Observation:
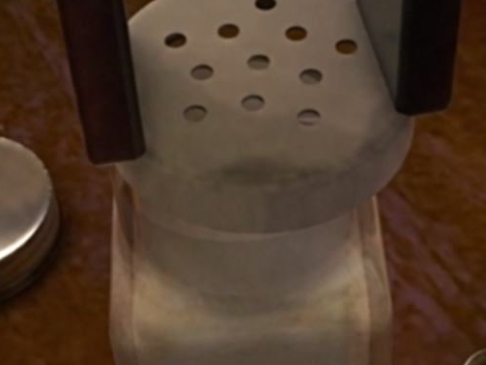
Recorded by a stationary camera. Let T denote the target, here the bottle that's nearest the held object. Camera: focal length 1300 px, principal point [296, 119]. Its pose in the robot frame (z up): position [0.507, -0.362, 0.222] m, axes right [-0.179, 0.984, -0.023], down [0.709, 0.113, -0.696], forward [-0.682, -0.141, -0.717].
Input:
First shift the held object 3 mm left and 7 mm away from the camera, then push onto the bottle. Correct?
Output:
Yes. It's already straight, so go ahead.

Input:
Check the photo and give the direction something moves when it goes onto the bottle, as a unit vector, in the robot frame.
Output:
[0.00, 0.00, -1.00]

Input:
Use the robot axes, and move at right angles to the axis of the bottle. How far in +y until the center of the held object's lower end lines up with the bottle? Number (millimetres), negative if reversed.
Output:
-5

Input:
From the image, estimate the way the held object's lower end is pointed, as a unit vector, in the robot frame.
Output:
[0.01, -0.01, -1.00]

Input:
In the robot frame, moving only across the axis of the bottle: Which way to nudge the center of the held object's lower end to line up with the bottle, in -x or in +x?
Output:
-x

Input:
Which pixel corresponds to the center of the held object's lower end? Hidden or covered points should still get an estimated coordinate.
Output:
[260, 116]

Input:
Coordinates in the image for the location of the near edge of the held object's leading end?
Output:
[270, 234]

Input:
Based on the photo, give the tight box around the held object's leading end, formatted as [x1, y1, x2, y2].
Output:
[106, 15, 413, 234]

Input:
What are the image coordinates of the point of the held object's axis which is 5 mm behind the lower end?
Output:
[259, 89]

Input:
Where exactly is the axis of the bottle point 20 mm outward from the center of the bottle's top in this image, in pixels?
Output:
[230, 33]

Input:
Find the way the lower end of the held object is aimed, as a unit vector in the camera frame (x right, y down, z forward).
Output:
[0.01, 0.70, 0.71]

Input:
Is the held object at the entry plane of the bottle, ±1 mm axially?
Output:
no

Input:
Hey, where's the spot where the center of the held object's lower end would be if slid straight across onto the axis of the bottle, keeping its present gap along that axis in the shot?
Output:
[234, 80]

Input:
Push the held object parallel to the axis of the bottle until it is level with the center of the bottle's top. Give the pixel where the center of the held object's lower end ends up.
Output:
[264, 174]
